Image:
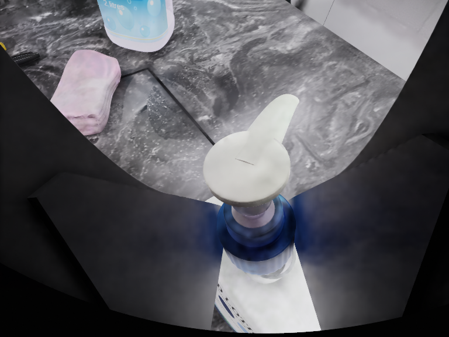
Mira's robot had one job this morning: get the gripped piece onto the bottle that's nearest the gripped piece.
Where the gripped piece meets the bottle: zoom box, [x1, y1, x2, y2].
[160, 97, 400, 337]
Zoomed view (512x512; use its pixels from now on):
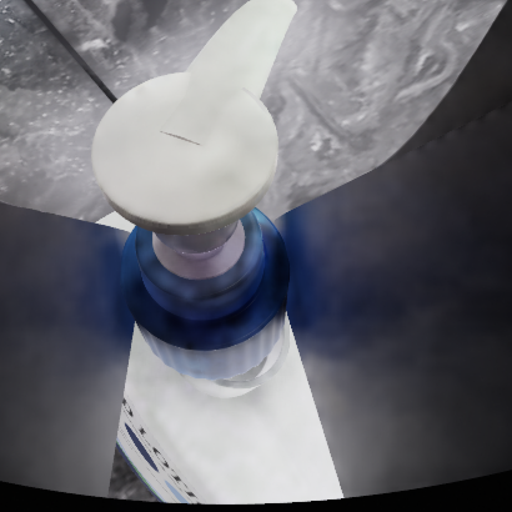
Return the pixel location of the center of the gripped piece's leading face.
(210, 304)
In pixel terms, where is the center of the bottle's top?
(233, 325)
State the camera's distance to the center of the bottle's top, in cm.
12.8 cm
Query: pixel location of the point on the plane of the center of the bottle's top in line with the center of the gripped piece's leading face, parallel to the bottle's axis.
(200, 317)
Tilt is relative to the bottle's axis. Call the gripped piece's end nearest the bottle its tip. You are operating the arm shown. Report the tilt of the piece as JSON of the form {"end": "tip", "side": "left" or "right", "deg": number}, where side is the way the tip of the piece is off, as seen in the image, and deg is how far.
{"end": "tip", "side": "right", "deg": 15}
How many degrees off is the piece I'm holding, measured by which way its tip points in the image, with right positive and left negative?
15°
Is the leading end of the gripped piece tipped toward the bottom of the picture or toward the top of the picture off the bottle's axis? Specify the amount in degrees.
down, 4°
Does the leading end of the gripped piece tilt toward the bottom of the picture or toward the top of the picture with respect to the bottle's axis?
down
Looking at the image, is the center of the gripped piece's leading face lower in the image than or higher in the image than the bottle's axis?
higher
